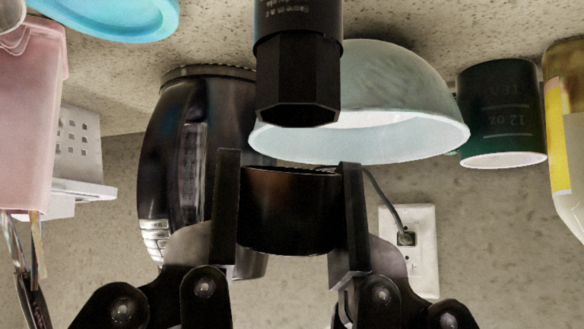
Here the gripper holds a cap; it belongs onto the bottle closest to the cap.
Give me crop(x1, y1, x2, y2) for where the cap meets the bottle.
crop(190, 50, 390, 250)
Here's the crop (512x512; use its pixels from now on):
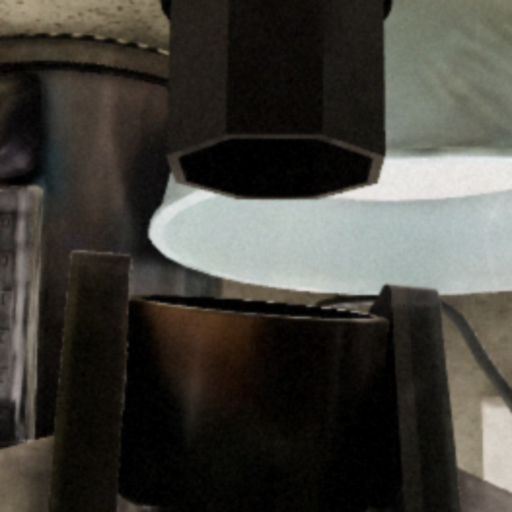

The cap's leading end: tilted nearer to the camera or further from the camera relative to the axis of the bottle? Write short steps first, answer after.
If it were straight, the cap would be seen about 80° from end-on
It's seen about 94° from end-on
Its back end leans 94 - 80 = 14° further from the camera, so its leading end points nearer to the camera
Answer: Nearer

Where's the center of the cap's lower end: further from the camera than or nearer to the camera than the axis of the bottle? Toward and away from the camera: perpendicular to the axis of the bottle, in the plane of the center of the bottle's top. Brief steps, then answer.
Leading end at (257, 304), bottle at (275, 170)
Gap along the axis ≈ 16.0 mm
Pushed straight on, it lands at (259, 183)
Its miss has a component of 13.2 px further from the camera
Scale that way ≈ 2.33 px/mm
Offset = 13.2 / 2.33 = 5.7 mm
Answer: Further

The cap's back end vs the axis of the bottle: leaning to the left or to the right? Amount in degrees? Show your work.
Leading end at (257, 304)
20 mm back along its center line: (242, 459)
If it were straight, that would be at (255, 463)
The difference has a component of 13.6 px to the left
At about 7.91 px/mm, that's 13.6 / 7.91 = 1.7 mm
Its back end leans asin(1.7 / 20) = 5° that way, so its leading end points to the right
Answer: Left, 5°
